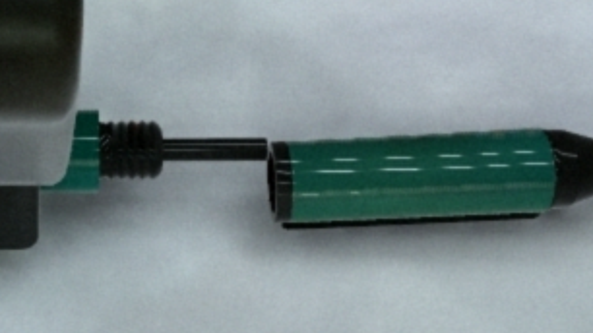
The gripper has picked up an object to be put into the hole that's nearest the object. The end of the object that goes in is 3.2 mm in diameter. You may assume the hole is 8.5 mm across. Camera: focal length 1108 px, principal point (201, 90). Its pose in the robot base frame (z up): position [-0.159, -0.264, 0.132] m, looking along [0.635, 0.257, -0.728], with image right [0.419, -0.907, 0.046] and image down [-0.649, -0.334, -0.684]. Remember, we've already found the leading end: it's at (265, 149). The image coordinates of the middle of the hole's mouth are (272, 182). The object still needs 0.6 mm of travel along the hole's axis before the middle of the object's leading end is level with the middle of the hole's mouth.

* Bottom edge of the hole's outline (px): (273, 213)
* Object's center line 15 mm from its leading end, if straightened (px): (157, 154)
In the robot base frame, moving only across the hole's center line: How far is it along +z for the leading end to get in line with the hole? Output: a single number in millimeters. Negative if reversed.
-3
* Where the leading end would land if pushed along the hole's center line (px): (270, 149)
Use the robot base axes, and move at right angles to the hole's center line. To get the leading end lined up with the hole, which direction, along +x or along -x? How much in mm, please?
-x, 3 mm
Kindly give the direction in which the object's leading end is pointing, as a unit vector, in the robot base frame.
[0.49, -0.87, -0.03]
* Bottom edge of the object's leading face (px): (265, 160)
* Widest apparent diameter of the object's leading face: 23 px
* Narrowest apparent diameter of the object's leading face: 4 px
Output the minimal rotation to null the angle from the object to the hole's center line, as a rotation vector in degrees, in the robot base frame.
[-3, -2, 0]
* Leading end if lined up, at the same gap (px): (267, 182)
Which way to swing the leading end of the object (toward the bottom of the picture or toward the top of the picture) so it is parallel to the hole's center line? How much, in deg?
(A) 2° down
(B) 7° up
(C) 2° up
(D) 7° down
C
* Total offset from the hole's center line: 5 mm
